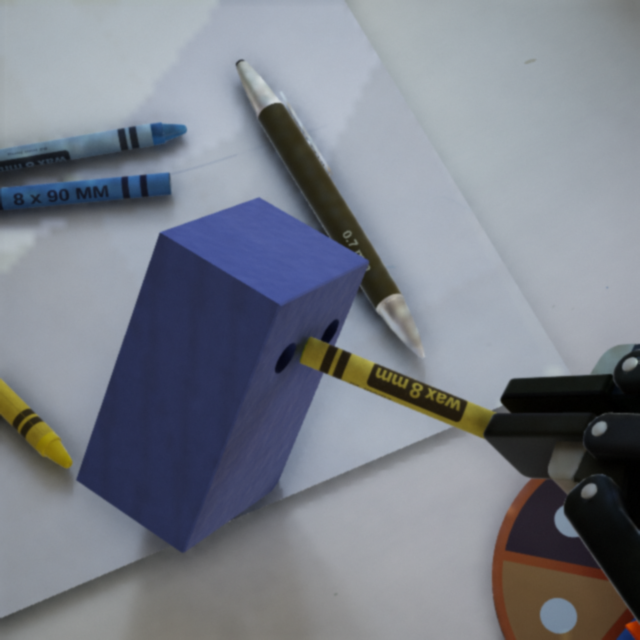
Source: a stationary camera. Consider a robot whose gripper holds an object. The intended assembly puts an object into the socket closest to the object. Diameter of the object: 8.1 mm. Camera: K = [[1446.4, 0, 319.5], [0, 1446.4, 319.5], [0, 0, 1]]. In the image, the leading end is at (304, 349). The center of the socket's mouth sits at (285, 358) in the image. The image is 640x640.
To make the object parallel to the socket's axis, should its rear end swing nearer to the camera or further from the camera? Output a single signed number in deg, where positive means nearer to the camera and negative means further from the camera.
14
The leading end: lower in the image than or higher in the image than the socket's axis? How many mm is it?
4.9 mm higher
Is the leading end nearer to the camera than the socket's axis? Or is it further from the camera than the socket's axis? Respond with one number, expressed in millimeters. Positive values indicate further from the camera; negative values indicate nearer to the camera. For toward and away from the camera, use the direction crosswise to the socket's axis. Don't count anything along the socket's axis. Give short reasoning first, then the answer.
Leading end at (304, 349), socket at (285, 358)
Gap along the axis ≈ 1.6 mm
Pushed straight in, it lands at (299, 346)
Its miss has a component of 6.3 px further from the camera
Scale that way ≈ 1.11 px/mm
Offset = 6.3 / 1.11 = 5.7 mm
Answer: 5.7
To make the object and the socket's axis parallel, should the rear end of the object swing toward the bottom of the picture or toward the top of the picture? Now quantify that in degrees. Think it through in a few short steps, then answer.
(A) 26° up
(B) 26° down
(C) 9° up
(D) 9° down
Leading end at (304, 349)
50 mm back along its center line: (469, 417)
If it were straight, that would be at (454, 441)
The difference has a component of 28.7 px toward the top of the picture
At about 3.64 px/mm, that's 28.7 / 3.64 = 7.9 mm
Its rear end leans asin(7.9 / 50) = 9° that way, so its leading end points toward the bottom of the picture
Answer: D
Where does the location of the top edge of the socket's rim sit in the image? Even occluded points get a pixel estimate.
(294, 342)
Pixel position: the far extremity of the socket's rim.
(290, 360)
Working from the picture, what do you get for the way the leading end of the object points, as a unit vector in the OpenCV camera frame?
[-0.92, -0.38, 0.06]
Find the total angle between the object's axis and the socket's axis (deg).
17
